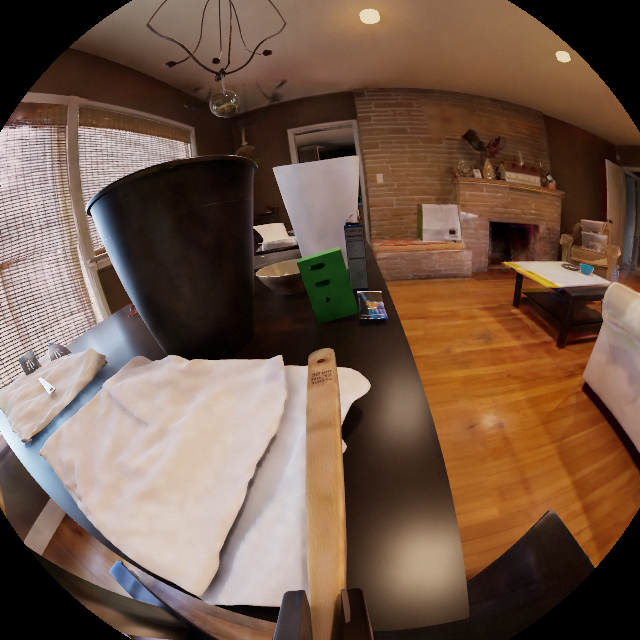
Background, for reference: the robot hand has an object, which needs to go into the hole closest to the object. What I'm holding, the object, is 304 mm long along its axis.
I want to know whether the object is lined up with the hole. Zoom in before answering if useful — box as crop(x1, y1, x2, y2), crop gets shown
crop(210, 200, 410, 400)
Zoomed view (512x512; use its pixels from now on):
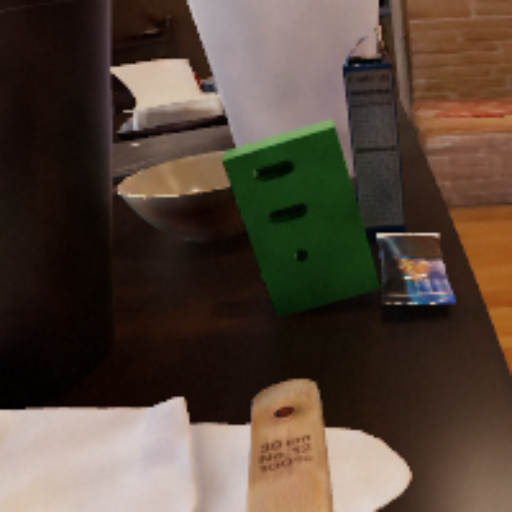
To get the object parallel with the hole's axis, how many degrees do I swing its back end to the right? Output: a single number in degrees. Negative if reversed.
0
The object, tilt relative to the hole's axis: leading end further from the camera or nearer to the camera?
further
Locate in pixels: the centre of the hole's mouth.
[288, 214]
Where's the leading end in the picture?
[285, 390]
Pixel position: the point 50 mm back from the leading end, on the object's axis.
[288, 477]
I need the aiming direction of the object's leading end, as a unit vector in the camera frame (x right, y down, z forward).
[-0.01, -0.36, 0.93]
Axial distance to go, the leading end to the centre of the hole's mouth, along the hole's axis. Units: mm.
Hard to tell at this size: roughly 164 to 205 mm. A closer look would settle it.
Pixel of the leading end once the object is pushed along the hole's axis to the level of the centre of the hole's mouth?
[281, 215]
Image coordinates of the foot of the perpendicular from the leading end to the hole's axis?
[298, 388]
